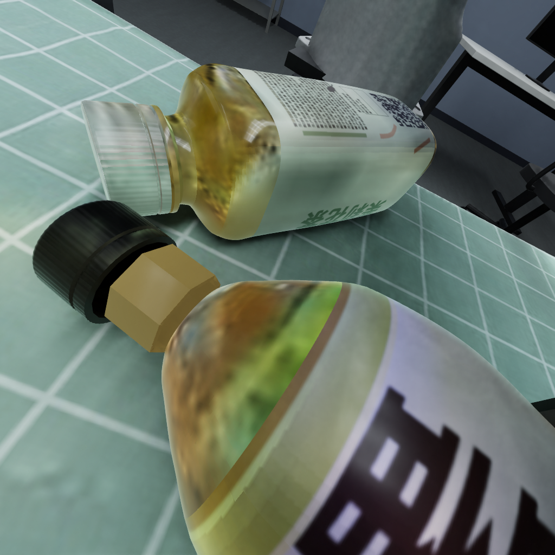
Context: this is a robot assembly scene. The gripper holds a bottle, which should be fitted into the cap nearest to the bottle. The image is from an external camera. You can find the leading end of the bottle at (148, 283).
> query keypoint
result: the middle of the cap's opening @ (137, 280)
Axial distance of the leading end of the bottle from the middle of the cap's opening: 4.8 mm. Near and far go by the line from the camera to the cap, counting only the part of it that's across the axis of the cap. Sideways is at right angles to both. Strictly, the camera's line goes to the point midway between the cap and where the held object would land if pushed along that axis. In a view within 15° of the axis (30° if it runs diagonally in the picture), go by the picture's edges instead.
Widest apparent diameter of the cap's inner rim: 101 px
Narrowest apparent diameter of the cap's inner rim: 44 px
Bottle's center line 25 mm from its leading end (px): (220, 338)
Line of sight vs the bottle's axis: 63.1 degrees
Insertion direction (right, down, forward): [-0.80, -0.60, 0.06]
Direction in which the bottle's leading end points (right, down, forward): [-0.81, -0.58, 0.11]
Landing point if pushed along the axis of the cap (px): (134, 272)
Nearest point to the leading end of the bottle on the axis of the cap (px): (150, 290)
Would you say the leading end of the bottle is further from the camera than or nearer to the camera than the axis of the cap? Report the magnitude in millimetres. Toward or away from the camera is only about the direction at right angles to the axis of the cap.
5 mm nearer
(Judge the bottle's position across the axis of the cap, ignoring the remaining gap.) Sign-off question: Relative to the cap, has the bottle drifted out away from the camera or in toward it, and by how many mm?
In toward the camera, 5 mm
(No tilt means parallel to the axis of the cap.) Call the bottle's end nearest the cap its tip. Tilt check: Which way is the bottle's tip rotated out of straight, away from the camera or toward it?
The tip is rotated 3.5° away from the camera.
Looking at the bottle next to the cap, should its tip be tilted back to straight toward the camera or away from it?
Its tip should be tilted back toward the camera.
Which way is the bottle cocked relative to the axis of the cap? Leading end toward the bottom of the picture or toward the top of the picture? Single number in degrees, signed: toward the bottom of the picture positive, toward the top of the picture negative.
+0.4
